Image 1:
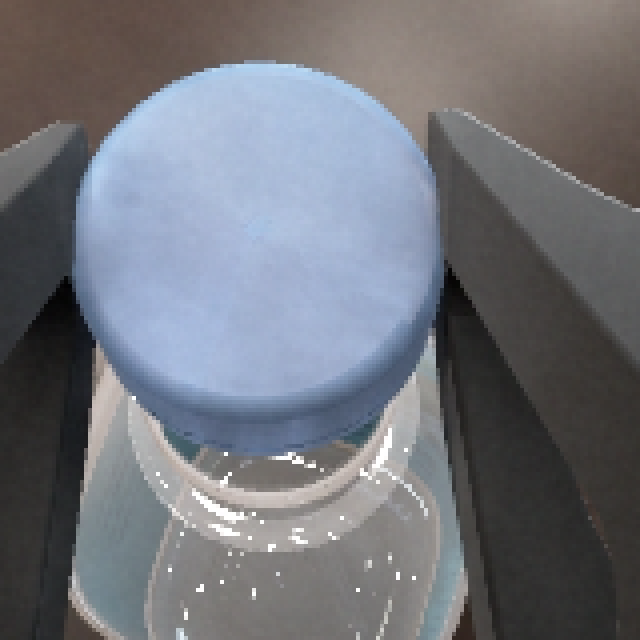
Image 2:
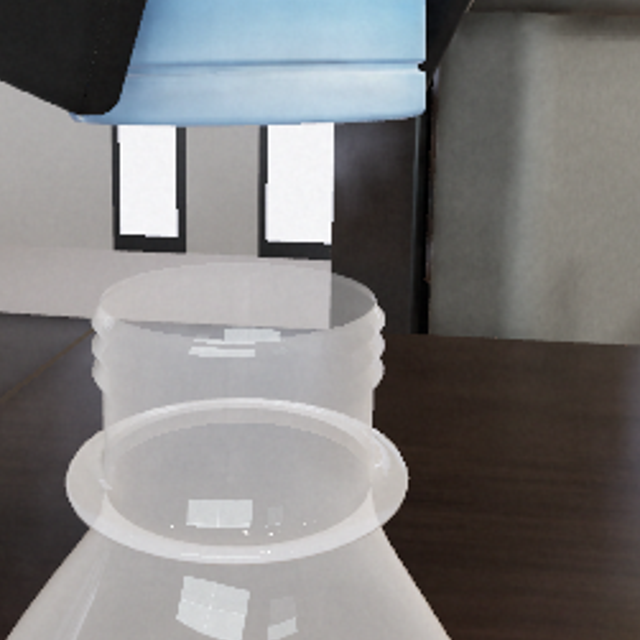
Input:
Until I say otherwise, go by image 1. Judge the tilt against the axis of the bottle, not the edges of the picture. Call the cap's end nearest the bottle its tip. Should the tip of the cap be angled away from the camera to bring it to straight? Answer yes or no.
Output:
no

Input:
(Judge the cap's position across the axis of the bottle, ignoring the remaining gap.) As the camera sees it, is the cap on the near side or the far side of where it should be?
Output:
the far side

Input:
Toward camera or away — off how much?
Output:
1.9 mm away from the camera.

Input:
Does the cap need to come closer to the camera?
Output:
Yes.
